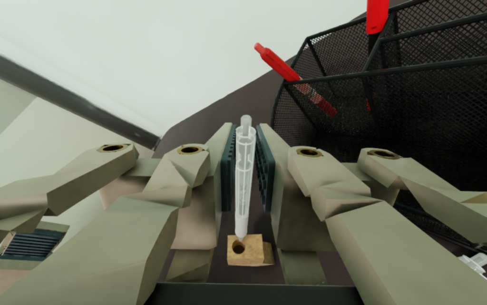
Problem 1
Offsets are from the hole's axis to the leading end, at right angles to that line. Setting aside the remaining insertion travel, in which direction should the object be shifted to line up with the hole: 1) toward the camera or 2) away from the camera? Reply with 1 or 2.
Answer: 1
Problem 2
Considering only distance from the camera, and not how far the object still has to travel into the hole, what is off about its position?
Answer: It is too far from the camera
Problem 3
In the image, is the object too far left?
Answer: No
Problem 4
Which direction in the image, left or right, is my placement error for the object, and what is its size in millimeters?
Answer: Right, 2.2 mm
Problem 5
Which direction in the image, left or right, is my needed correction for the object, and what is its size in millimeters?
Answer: Left, 2.2 mm
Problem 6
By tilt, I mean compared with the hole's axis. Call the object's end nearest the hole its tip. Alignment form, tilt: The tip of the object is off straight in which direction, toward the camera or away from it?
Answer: The tip is off straight by 3° toward the camera.
